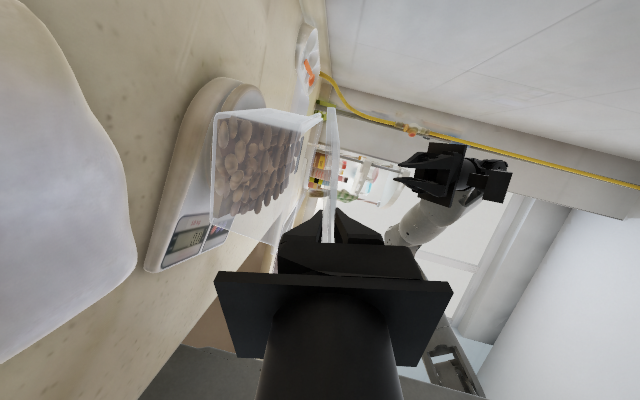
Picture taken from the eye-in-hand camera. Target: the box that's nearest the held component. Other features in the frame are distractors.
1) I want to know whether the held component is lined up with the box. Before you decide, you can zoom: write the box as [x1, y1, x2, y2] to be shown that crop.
[160, 40, 400, 280]
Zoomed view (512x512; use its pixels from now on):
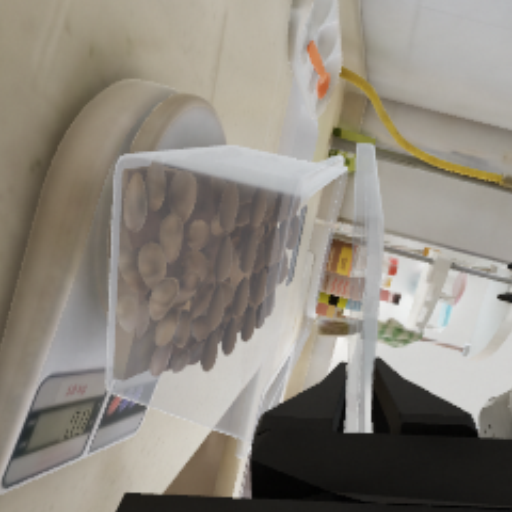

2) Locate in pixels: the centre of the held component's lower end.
(350, 293)

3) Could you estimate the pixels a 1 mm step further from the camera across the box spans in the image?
0.2

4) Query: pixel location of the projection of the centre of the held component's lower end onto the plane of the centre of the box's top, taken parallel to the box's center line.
(307, 281)

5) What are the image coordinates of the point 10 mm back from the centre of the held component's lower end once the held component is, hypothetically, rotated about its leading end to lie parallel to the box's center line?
(368, 298)

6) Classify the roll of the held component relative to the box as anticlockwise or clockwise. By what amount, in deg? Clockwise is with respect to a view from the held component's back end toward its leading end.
7.2° anticlockwise

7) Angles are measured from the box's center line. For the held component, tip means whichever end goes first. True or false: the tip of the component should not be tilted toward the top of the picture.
False

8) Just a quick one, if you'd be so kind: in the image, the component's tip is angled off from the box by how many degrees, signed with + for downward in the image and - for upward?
+12.7°
